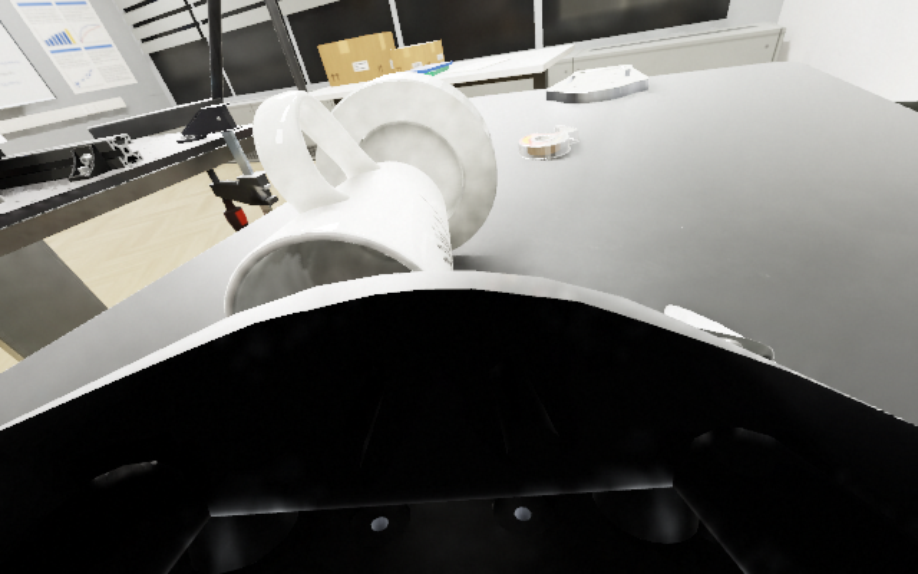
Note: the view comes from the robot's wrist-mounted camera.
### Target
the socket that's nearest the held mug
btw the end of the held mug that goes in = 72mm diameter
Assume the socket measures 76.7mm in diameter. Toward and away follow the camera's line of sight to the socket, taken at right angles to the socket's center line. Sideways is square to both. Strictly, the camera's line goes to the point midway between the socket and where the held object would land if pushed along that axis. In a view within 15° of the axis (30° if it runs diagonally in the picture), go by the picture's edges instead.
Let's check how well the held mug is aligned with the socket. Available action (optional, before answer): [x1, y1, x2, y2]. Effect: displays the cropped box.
[240, 70, 520, 350]
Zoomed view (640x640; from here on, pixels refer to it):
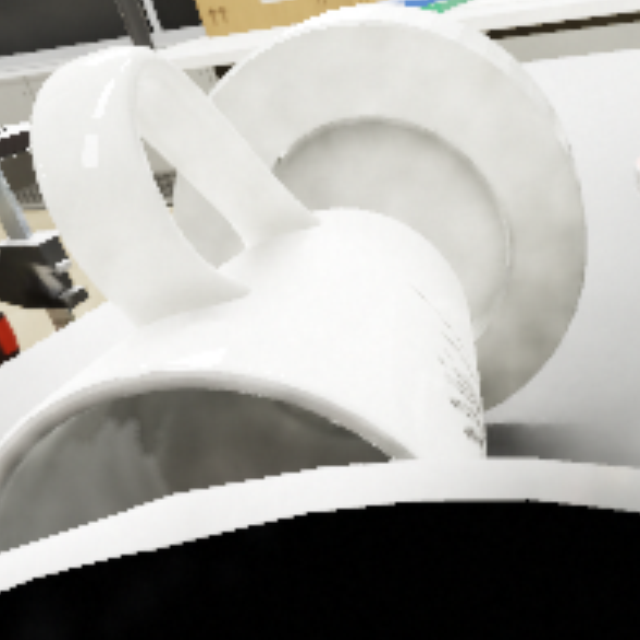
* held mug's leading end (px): [354, 328]
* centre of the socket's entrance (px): [381, 256]
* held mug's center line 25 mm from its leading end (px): [340, 362]
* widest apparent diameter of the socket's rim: 269 px
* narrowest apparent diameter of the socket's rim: 245 px
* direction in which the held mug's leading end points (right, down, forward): [0.00, -0.53, 0.85]
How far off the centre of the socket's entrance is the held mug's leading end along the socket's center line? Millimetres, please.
Hard to tell at this size: about 2 to 28 mm. A closer look would settle it.
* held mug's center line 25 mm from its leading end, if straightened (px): [338, 368]
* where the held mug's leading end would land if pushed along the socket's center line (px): [362, 310]
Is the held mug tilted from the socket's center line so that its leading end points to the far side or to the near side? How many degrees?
4° to the far side
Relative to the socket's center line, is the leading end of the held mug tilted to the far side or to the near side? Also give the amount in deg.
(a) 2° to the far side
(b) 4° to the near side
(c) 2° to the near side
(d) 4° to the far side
d
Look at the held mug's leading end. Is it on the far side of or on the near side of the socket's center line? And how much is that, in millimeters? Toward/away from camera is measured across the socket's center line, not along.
18.5 mm to the far side
